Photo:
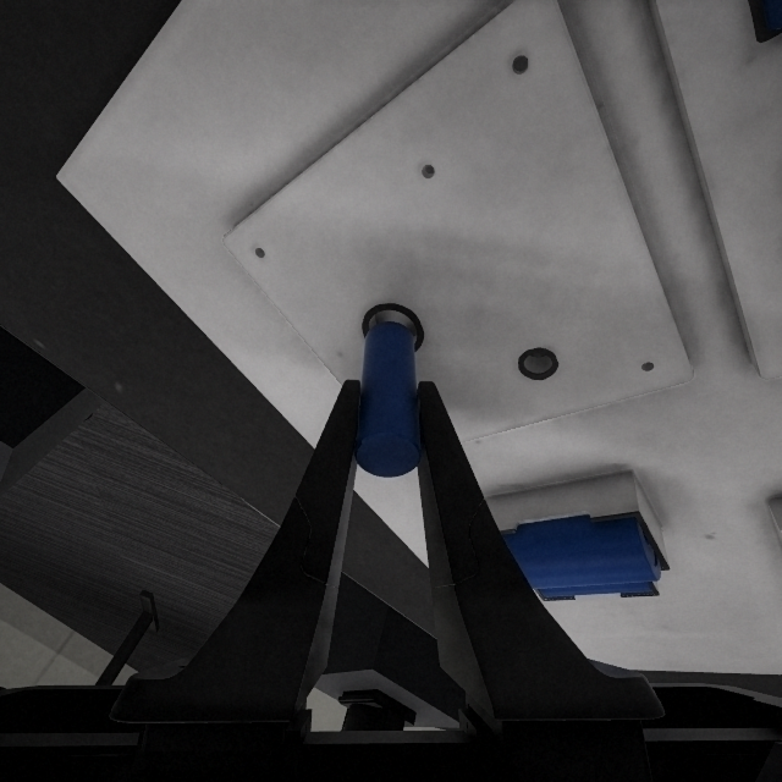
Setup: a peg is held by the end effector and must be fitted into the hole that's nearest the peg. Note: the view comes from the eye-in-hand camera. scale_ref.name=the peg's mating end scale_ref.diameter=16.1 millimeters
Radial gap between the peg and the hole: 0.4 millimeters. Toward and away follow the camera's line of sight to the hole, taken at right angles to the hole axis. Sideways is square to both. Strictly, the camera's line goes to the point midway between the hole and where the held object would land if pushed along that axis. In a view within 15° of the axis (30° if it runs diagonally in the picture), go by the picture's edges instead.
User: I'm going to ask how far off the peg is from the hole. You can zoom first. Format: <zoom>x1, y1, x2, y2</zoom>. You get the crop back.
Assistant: <zoom>290, 240, 540, 490</zoom>
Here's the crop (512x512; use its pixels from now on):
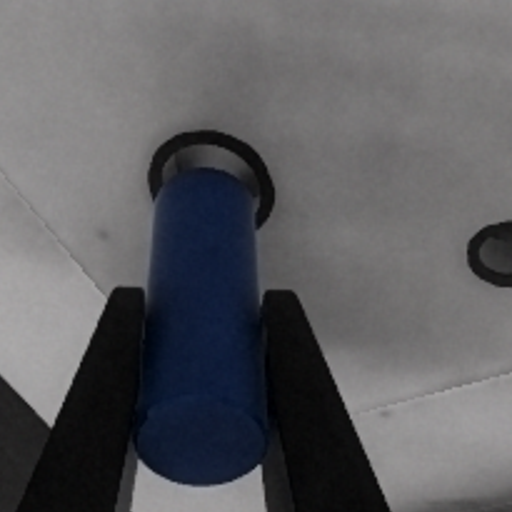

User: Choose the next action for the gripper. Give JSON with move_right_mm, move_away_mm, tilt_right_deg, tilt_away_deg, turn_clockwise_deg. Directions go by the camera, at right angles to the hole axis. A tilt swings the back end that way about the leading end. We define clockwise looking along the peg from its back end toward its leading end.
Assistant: {"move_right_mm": -0.5, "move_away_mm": 2.0, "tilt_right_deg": -13, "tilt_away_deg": 6, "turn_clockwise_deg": 0}

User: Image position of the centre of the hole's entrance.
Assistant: [210, 189]

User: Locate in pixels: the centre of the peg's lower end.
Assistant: [204, 209]

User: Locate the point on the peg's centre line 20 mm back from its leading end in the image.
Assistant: [203, 287]

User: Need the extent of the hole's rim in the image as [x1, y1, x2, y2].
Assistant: [161, 144, 260, 231]

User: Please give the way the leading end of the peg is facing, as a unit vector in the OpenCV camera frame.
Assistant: [0.00, -0.64, 0.77]

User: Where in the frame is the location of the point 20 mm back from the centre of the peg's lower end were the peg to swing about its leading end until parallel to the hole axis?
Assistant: [168, 286]

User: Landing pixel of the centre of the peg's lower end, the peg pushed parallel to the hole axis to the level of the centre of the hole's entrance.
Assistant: [217, 181]
